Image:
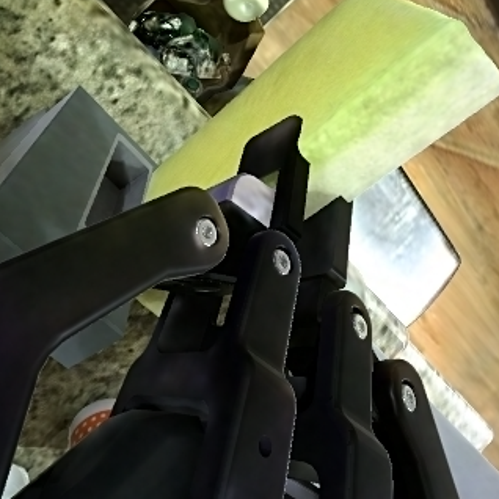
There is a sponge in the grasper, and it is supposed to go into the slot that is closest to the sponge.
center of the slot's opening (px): (122, 192)
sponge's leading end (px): (157, 238)
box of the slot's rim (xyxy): [83, 138, 149, 264]
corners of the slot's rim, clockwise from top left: (118, 138), (149, 170), (127, 264), (83, 225)
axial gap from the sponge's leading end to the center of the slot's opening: 19.5 mm
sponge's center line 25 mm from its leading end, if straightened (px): (209, 206)
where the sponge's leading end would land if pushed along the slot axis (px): (121, 261)
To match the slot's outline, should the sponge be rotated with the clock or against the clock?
against
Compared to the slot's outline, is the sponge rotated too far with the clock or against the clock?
with
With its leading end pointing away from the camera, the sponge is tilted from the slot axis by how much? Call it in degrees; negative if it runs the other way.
3
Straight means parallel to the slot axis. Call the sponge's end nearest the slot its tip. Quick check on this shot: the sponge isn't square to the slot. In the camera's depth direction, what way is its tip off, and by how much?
Away from the camera, 3°
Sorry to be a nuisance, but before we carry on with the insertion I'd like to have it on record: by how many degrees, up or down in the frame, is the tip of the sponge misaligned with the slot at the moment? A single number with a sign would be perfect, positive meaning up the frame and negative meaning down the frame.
-6°
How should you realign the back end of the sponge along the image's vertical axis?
Tilt it down
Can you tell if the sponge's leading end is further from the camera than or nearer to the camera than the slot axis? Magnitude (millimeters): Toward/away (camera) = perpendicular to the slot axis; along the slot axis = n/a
29.3 mm nearer
